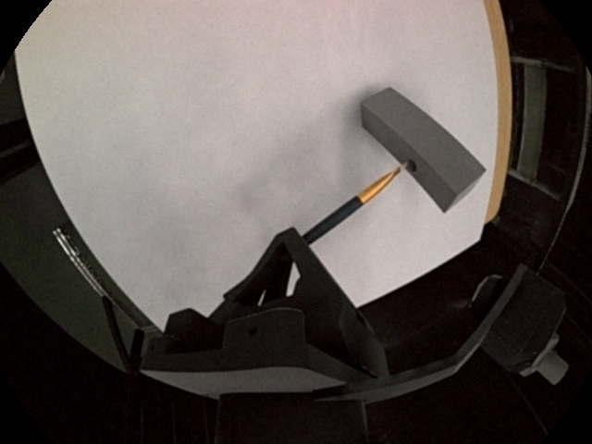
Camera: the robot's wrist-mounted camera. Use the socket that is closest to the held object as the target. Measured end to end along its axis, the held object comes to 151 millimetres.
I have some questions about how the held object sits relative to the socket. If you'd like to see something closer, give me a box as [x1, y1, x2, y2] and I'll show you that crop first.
[360, 110, 460, 210]
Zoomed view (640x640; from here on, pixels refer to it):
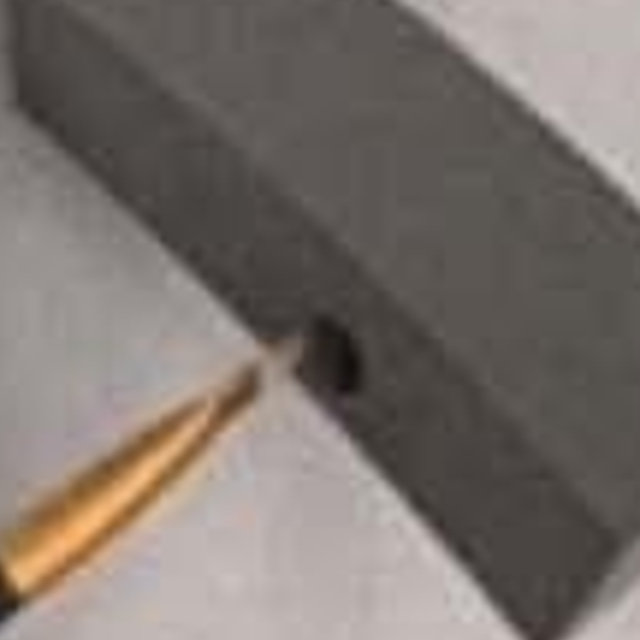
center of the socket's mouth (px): (335, 356)
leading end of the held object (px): (306, 340)
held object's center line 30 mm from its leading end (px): (95, 504)
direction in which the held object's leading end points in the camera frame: [0.80, -0.59, -0.06]
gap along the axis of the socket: 1.7 mm
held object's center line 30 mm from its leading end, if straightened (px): (83, 488)
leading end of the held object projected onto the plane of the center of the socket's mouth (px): (317, 332)

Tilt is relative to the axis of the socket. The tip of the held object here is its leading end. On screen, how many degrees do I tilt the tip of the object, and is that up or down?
4°, down

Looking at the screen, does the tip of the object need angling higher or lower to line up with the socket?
Lower

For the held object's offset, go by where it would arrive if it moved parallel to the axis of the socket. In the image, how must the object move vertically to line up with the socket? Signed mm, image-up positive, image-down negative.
-3.1 mm
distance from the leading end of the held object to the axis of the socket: 3.1 mm
